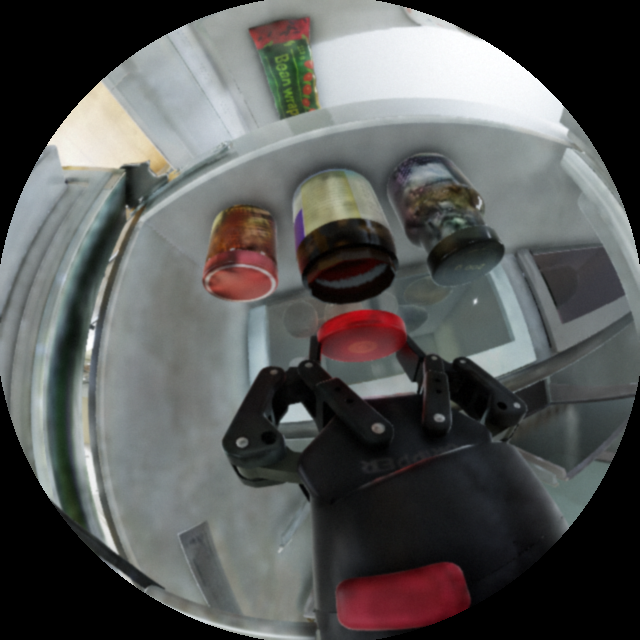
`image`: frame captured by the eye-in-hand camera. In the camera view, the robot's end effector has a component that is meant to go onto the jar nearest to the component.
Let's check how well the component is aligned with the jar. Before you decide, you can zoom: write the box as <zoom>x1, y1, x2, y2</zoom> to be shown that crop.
<zoom>250, 200, 430, 380</zoom>
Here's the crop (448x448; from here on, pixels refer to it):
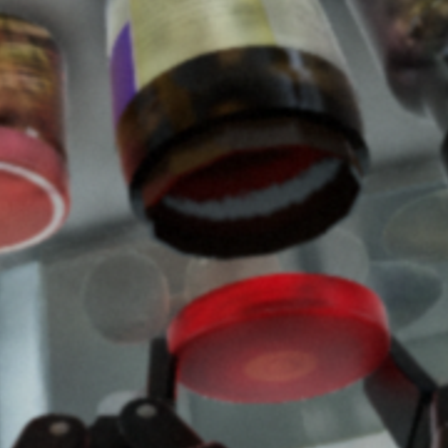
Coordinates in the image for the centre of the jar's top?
(256, 211)
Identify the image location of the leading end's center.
(277, 332)
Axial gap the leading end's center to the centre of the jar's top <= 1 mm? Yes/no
No
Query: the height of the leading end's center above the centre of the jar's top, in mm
23.0
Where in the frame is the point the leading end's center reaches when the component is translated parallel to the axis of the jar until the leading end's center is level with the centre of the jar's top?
(263, 260)
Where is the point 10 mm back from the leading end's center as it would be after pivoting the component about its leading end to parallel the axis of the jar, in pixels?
(283, 365)
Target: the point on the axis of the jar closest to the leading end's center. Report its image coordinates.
(273, 295)
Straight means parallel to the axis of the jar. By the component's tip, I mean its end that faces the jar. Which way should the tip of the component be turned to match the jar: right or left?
Left
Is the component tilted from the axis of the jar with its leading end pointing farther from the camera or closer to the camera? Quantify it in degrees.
11° farther
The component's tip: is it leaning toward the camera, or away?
away
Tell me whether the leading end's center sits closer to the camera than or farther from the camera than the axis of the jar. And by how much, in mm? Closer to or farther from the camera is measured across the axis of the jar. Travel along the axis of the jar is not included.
31.7 mm farther
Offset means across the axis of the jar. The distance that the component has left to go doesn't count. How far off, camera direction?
31.7 mm too far from the camera.
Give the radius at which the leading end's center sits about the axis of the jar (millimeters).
31.7
